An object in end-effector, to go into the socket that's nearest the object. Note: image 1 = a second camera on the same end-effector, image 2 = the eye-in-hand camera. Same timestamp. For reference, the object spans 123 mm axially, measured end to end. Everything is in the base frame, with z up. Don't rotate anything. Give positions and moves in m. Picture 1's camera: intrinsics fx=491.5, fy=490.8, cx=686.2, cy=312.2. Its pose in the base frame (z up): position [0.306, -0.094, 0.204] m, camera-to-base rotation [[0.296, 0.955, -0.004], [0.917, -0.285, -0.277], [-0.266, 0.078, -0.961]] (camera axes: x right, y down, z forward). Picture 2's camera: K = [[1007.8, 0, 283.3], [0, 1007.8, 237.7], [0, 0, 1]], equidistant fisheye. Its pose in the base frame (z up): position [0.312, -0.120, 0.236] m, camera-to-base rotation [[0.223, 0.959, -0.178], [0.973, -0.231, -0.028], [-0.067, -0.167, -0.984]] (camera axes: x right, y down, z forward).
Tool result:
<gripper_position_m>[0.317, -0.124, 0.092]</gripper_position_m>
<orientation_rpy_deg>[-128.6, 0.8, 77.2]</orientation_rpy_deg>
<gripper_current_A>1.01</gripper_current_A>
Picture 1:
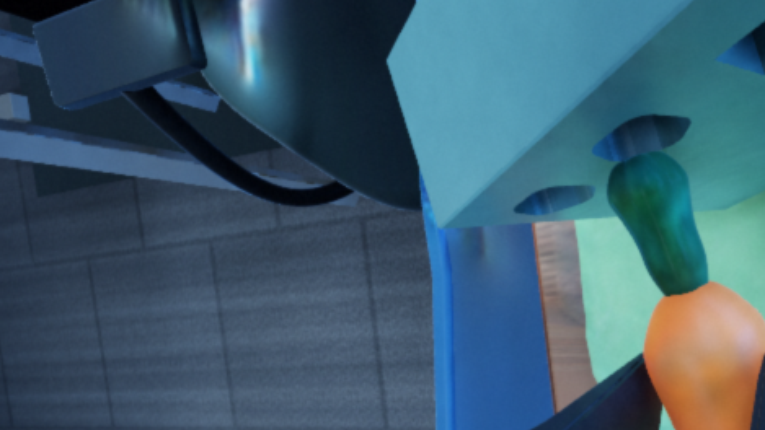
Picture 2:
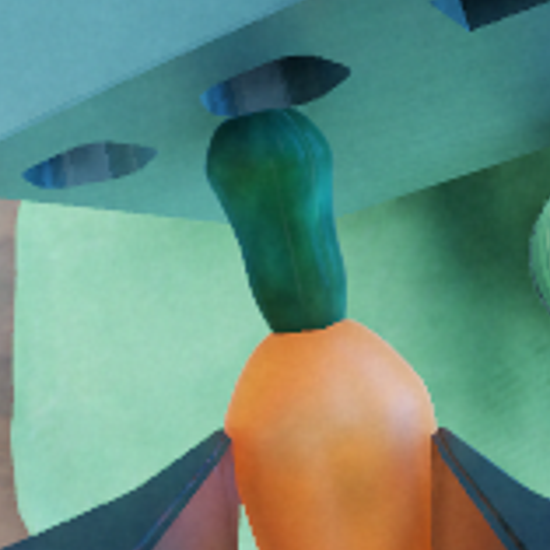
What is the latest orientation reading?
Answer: [-128.6, 0.8, 77.2]
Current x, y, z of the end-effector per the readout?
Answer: [0.317, -0.124, 0.092]
